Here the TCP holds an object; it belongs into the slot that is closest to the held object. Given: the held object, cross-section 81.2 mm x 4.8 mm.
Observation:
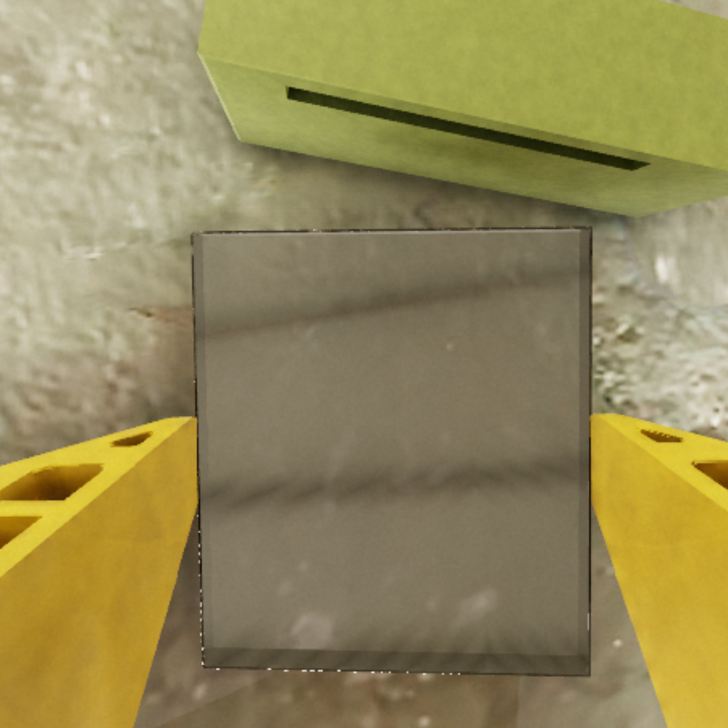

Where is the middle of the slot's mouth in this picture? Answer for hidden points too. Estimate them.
(474, 132)

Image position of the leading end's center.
(390, 230)

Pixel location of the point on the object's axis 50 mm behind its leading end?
(392, 468)

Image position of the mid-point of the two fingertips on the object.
(392, 436)

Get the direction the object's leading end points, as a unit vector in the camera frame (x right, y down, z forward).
[-0.01, -1.00, -0.03]

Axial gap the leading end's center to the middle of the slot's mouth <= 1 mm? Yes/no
No

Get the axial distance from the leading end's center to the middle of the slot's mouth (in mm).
25.0 mm

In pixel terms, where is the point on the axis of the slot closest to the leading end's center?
(459, 244)

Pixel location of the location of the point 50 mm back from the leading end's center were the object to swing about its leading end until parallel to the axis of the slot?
(354, 471)

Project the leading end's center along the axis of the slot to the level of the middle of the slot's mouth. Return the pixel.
(407, 112)

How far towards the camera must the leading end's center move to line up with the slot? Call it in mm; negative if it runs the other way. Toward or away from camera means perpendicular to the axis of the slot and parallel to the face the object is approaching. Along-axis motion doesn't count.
-6.2

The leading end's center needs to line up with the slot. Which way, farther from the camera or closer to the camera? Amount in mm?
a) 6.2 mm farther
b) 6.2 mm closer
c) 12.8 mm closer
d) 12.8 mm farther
a

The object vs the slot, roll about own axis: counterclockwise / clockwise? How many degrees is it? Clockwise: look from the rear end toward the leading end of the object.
Counterclockwise, 9°

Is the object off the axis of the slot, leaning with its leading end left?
Yes

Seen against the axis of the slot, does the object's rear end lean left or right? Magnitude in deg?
Right, 9°

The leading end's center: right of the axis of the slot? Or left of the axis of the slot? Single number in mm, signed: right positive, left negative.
-14.9

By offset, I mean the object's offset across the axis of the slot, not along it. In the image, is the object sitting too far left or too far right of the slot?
Left

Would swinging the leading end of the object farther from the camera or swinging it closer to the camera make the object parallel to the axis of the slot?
Farther
